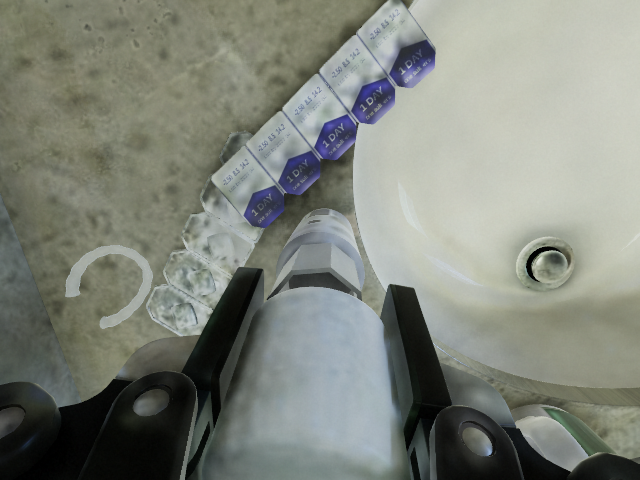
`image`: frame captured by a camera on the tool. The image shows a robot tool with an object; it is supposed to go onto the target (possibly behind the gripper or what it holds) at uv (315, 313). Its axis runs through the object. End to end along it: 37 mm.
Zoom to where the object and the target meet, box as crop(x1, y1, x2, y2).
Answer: crop(160, 130, 510, 480)
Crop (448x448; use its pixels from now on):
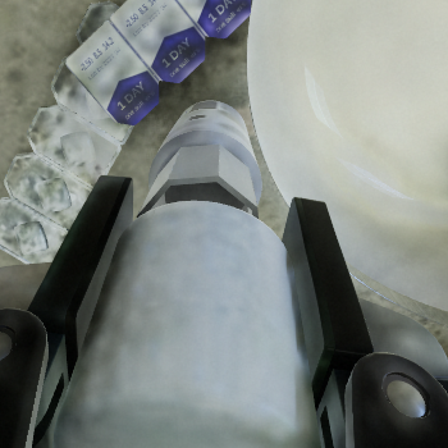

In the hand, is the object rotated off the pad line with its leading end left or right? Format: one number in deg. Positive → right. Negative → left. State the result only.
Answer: 1

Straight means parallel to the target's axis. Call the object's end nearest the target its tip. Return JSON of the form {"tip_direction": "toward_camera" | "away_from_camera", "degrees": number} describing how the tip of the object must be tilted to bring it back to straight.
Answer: {"tip_direction": "away_from_camera", "degrees": 15}

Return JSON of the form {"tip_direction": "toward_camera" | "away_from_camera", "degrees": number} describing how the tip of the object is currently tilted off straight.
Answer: {"tip_direction": "toward_camera", "degrees": 15}

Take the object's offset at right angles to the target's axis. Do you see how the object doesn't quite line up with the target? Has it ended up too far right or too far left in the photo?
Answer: It's ended up too far right.

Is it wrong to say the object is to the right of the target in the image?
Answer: No

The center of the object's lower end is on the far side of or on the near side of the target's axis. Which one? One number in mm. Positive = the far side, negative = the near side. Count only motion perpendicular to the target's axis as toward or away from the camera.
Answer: 0.3

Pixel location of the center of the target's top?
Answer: [198, 235]

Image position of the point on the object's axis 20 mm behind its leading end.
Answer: [192, 357]

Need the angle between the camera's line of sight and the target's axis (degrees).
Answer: 25

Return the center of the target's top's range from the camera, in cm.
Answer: 9.9 cm

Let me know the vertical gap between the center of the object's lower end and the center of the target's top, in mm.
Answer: 13.4

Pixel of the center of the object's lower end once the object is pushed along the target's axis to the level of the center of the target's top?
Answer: [205, 237]

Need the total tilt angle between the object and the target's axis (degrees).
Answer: 15
